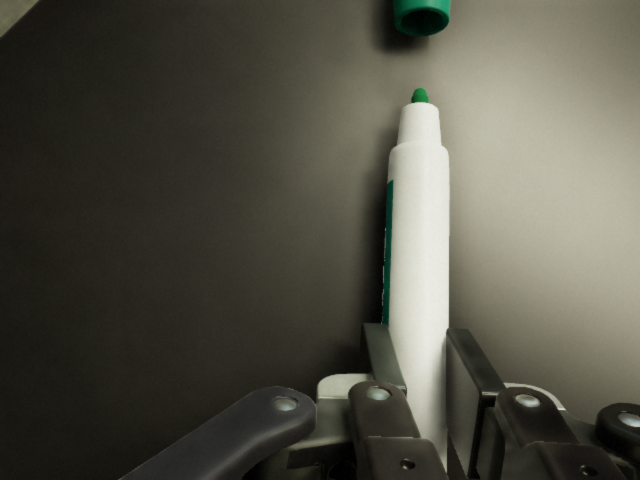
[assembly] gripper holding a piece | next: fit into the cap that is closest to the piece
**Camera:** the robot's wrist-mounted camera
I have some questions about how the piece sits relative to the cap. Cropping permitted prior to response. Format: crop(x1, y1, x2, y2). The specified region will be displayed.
crop(260, 0, 570, 310)
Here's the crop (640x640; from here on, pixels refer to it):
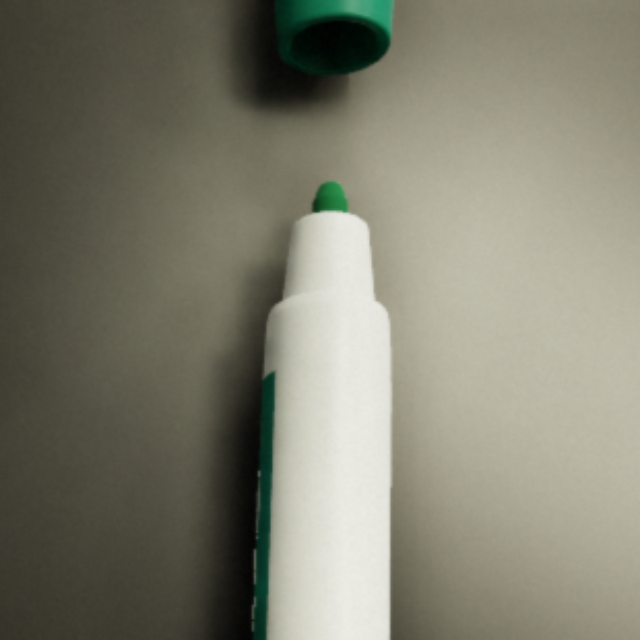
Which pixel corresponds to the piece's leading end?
(330, 185)
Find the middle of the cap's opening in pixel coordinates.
(334, 47)
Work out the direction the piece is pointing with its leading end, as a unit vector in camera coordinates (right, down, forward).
[0.06, -0.96, 0.27]
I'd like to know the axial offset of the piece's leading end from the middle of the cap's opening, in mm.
22.0 mm
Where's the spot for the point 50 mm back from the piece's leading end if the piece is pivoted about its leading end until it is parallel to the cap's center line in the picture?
(320, 516)
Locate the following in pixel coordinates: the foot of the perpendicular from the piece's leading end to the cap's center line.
(330, 180)
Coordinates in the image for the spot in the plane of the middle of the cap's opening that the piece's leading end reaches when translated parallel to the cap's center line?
(334, 53)
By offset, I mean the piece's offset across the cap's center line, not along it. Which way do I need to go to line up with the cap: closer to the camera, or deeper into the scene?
Closer to the camera.
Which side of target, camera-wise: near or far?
Far.
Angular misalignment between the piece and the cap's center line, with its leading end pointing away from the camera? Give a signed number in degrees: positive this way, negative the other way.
+2
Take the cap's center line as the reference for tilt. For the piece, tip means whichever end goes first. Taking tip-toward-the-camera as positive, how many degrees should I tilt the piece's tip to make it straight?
2 degrees
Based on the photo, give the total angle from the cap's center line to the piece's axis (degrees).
2 degrees
